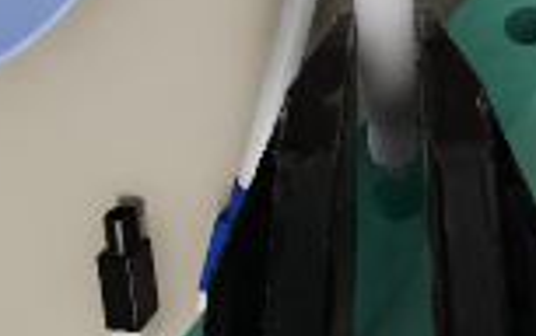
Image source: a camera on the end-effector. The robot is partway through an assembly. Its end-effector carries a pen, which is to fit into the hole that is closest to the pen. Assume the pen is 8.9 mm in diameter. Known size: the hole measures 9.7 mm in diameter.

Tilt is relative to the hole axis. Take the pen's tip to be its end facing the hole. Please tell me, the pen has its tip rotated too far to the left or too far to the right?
Too far to the left.
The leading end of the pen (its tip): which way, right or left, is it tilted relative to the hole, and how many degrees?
Left, 12.3°
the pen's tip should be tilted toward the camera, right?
no
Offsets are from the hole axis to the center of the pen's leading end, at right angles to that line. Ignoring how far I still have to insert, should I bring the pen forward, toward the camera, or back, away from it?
I should bring it forward.
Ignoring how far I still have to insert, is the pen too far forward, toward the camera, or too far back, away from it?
It's too far back.
